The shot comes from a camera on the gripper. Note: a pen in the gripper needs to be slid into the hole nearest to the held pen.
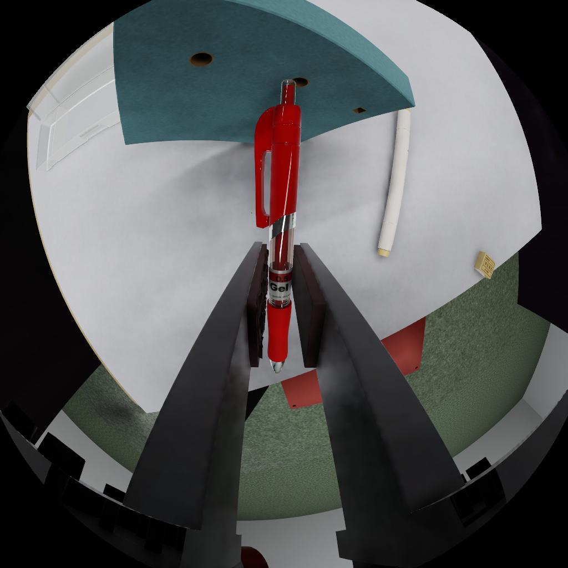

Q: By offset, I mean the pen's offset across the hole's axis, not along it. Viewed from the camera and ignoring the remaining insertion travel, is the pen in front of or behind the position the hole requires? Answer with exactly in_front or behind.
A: in_front
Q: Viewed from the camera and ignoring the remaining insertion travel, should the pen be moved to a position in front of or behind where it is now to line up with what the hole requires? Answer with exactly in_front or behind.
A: behind
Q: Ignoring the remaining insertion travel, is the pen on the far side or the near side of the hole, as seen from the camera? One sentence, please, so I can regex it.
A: It is on the near side.
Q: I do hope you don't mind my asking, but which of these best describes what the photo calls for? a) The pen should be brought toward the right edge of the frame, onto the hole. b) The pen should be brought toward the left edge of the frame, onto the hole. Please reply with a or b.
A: a
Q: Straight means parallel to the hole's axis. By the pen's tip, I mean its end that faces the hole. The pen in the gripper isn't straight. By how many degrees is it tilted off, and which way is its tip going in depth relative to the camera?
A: 12°, tip toward the camera
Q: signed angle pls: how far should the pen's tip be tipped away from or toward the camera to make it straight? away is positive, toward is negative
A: +12°
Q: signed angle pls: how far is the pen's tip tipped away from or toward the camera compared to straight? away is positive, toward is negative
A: -12°
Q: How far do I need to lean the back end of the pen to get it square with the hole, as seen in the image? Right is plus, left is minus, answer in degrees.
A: 6°
